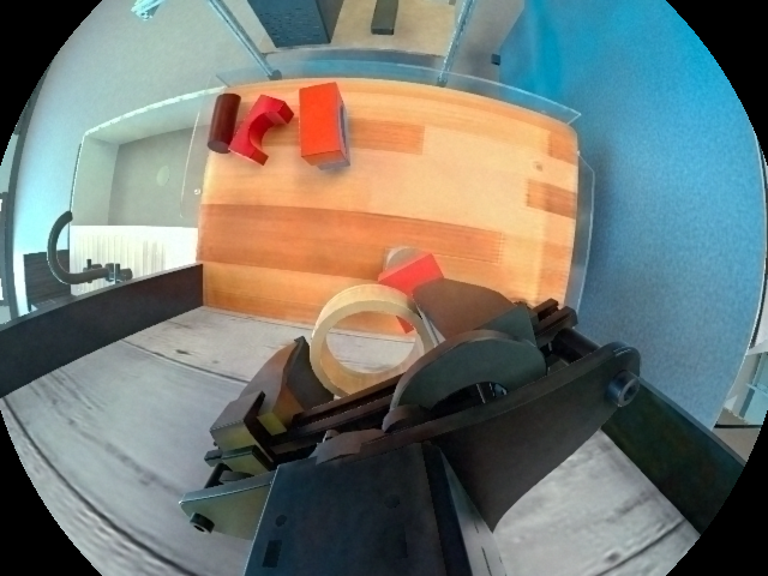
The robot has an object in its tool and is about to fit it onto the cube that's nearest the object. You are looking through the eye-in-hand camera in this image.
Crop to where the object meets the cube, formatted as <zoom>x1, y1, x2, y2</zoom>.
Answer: <zoom>260, 190, 550, 480</zoom>
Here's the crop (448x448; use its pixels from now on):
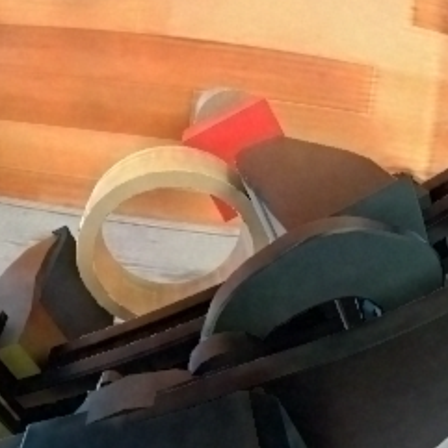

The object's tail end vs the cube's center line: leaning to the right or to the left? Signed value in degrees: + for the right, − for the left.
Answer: 5

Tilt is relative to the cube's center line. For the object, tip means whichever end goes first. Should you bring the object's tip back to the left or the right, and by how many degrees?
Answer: The right, 5°

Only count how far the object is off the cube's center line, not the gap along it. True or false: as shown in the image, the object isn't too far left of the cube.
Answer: False

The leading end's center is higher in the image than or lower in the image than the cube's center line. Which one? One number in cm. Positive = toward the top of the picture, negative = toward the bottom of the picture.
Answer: -0.97

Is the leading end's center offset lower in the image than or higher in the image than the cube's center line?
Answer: lower

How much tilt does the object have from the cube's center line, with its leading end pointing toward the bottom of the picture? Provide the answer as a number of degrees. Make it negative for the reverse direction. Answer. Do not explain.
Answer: -9
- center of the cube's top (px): (245, 162)
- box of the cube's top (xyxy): [180, 97, 307, 224]
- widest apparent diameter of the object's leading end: 170 px
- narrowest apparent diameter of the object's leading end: 148 px
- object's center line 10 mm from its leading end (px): (172, 248)
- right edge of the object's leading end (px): (255, 223)
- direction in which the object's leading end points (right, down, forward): [-0.07, -0.32, 0.95]

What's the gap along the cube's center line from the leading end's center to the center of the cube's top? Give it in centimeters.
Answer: Unclear when looking along the axis: probably 2.60 to 4.00 cm. A look from the side would help.
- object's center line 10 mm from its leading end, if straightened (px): (168, 241)
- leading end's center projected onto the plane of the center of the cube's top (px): (177, 192)
